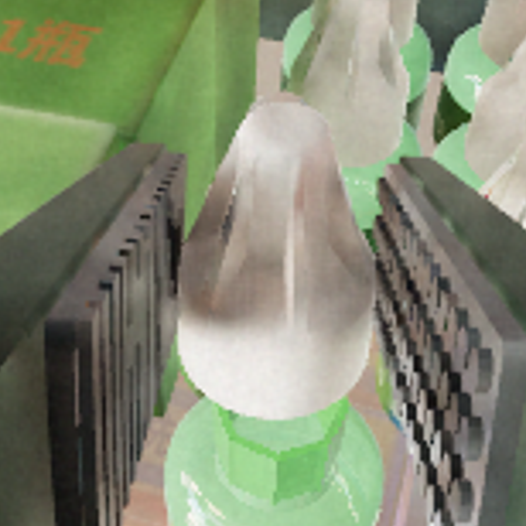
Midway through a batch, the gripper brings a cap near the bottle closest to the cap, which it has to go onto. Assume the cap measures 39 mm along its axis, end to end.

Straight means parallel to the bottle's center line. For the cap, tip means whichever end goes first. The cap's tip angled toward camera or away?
toward
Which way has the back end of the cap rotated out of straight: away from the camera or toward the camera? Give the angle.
Away from the camera, 4°
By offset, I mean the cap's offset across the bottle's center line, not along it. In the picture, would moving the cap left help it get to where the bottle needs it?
No
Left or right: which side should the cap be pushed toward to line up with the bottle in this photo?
right
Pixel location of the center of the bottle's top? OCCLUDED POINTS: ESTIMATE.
(281, 400)
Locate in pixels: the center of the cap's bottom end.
(273, 340)
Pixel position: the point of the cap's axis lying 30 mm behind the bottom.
(283, 184)
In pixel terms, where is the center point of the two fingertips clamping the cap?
(278, 239)
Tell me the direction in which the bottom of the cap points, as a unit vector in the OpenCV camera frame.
[-0.07, 0.66, 0.74]
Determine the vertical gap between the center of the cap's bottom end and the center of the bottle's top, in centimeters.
1.6 cm
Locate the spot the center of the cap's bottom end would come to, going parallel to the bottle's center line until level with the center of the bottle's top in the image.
(269, 399)
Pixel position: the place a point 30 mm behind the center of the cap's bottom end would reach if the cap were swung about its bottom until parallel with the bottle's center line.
(285, 195)
